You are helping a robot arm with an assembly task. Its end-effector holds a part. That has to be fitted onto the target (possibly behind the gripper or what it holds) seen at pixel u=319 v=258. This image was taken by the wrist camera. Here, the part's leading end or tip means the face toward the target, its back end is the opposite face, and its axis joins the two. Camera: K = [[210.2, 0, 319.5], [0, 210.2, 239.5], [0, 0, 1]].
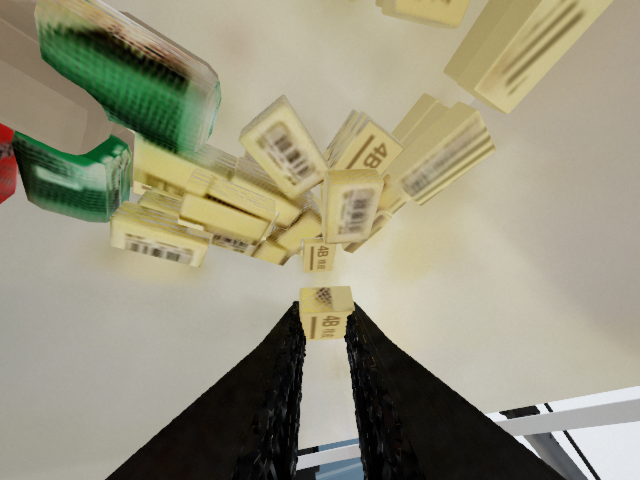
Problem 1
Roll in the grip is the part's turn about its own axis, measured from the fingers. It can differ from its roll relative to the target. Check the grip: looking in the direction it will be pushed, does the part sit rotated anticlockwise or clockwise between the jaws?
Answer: It sits rotated clockwise between the jaws.
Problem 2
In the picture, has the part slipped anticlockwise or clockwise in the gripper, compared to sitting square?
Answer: clockwise
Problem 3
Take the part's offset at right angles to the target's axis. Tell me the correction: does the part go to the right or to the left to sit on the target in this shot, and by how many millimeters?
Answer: To the right, 2 millimeters
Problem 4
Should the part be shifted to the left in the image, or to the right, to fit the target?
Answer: It should be shifted to the right.
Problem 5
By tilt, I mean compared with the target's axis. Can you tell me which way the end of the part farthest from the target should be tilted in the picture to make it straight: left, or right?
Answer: Right
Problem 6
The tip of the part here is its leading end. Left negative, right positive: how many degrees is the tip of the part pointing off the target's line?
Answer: 3°
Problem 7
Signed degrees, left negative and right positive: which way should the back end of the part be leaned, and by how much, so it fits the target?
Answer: +3°
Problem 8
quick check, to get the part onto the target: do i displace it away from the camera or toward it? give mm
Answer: away from the camera, 4 mm
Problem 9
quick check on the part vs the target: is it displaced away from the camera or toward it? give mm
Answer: toward the camera, 4 mm
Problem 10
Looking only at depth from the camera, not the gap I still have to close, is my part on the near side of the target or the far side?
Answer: It's on the near side.
